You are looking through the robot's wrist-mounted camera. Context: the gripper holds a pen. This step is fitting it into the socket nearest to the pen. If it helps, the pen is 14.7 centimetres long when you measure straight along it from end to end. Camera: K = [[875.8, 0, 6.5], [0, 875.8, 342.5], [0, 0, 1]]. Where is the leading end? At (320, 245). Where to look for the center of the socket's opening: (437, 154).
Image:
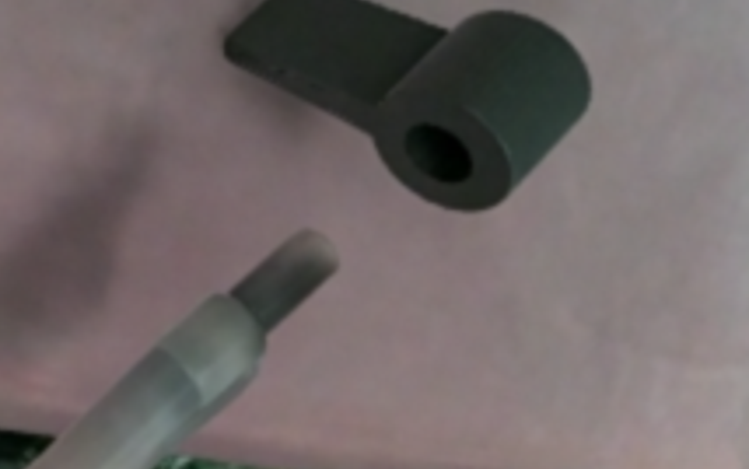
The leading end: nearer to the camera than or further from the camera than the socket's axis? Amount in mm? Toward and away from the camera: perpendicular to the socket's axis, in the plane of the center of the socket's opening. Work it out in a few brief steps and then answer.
Leading end at (320, 245), socket at (437, 154)
Gap along the axis ≈ 32.6 mm
Pushed straight in, it lands at (430, 132)
Its miss has a component of 12.6 px nearer to the camera
Scale that way ≈ 3.4 px/mm
Offset = 12.6 / 3.4 = 3.7 mm
Answer: 3.7 mm nearer
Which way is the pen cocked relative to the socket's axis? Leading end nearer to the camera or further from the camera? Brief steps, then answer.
If it were straight, the pen would be seen about 62° from end-on
It's seen about 65° from end-on
Its tail end leans 65 - 62 = 3° further from the camera, so its leading end points nearer to the camera
Answer: Nearer
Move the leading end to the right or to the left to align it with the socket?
Right
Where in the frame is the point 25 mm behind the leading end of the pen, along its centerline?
(226, 336)
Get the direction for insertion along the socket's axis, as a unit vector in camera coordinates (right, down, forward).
[0.71, -0.68, 0.17]
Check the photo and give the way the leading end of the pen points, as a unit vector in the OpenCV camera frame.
[0.73, -0.67, 0.11]
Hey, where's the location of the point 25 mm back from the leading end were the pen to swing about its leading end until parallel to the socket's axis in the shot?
(231, 337)
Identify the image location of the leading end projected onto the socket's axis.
(329, 265)
